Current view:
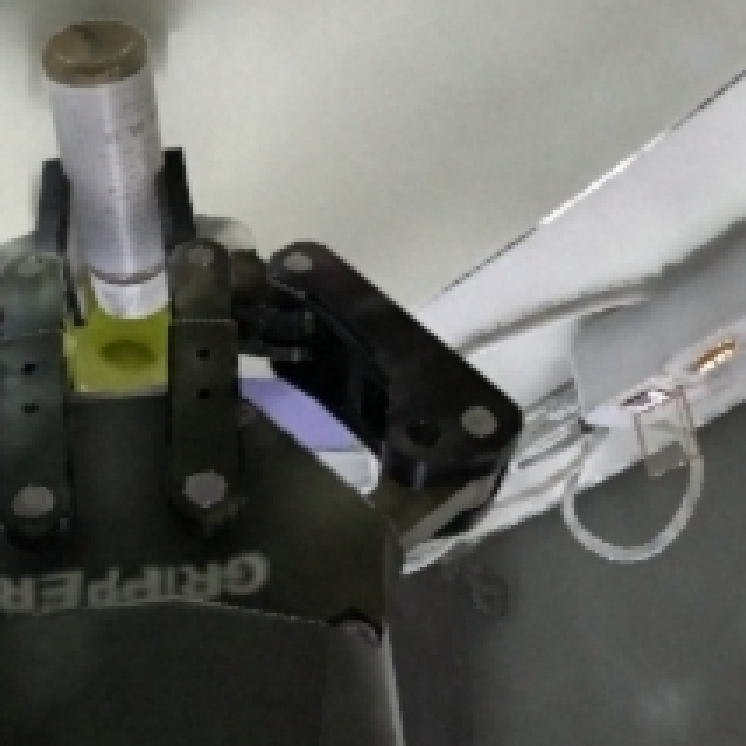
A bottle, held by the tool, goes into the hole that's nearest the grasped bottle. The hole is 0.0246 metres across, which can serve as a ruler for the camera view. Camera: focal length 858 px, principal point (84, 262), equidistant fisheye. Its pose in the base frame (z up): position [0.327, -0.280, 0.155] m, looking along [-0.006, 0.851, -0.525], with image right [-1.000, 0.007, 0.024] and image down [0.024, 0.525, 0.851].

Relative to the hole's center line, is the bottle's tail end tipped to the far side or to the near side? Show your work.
Leading end at (133, 291)
50 mm back along its center line: (110, 141)
If it were straight, that would be at (143, 178)
The difference has a component of 39.7 px to the far side
At about 3.47 px/mm, that's 39.7 / 3.47 = 11.4 mm
Its tail end leans asin(11.4 / 50) = 13° that way, so its leading end points to the near side
Final answer: far side
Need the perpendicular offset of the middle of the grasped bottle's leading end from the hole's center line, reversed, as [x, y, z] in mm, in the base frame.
[0.3, 0.0, 0.2]
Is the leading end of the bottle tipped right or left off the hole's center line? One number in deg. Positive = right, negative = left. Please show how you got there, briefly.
Leading end at (133, 291)
50 mm back along its center line: (110, 141)
If it were straight, that would be at (143, 178)
The difference has a component of 36.6 px left
At about 4.45 px/mm, that's 36.6 / 4.45 = 8.2 mm
Its tail end leans asin(8.2 / 50) = 9° that way, so its leading end points right
Final answer: 9
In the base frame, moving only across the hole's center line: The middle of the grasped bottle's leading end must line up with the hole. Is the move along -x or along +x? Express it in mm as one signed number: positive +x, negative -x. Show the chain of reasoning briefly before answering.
Move right ≈ -0.2 mm, along [-0.99, 0.00, 0.13]
Move to the far side ≈ -0.2 mm, along [-0.13, 0.00, -0.99]
x: -0.2 × -0.99 + -0.2 × -0.13 = 0.2 mm
Final answer: 0.2
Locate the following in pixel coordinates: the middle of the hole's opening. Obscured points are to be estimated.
(129, 330)
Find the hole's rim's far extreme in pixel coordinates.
(132, 293)
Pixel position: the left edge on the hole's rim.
(87, 326)
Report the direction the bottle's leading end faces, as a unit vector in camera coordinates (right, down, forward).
[0.15, 0.71, 0.69]
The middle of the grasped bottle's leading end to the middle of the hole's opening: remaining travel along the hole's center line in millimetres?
22.6 mm
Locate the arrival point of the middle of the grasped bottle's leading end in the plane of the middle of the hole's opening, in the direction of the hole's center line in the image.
(130, 329)
